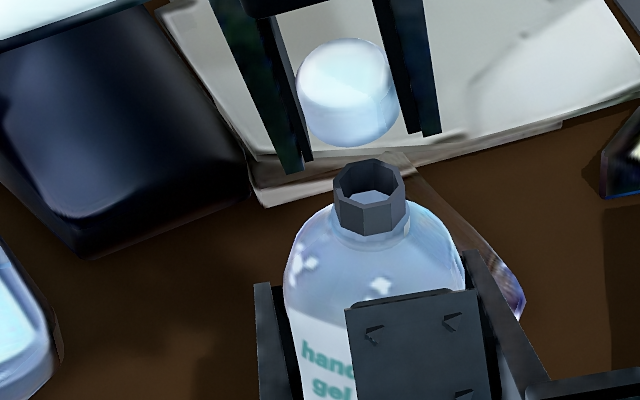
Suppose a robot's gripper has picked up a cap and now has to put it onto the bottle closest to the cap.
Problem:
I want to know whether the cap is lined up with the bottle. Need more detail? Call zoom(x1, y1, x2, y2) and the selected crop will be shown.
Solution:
zoom(240, 30, 510, 300)
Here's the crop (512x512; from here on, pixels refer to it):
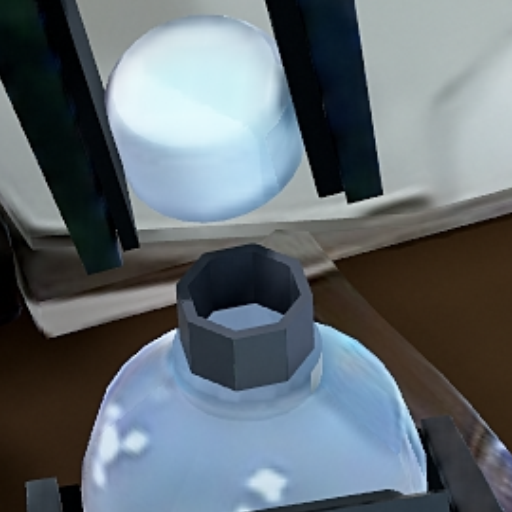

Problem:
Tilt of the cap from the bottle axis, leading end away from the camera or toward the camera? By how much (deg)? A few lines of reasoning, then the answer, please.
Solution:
If it were straight, the cap would be seen about 49° from end-on
It's seen about 38° from end-on
Its rear end leans 49 - 38 = 11° toward the camera, so its leading end points away from the camera
Answer: Away, 11°

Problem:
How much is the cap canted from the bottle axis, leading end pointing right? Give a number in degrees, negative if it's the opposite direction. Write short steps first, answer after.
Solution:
Leading end at (213, 146)
10 mm back along its center line: (198, 95)
If it were straight, that would be at (209, 81)
The difference has a component of 11.1 px left
At about 8.65 px/mm, that's 11.1 / 8.65 = 1.3 mm
Its rear end leans asin(1.3 / 10) = 7° that way, so its leading end points right
Answer: 7

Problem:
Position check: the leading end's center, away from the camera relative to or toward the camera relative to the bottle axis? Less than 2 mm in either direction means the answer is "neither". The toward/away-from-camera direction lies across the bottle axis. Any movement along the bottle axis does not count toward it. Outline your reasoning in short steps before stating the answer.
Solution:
Leading end at (213, 146), bottle at (243, 289)
Gap along the axis ≈ 26.5 mm
Pushed straight on, it lands at (223, 307)
Its miss has a component of 16.2 px toward the camera
Scale that way ≈ 5.6 px/mm
Offset = 16.2 / 5.6 = 2.9 mm
Answer: Toward
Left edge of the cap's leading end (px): (122, 159)
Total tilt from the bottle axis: 14°
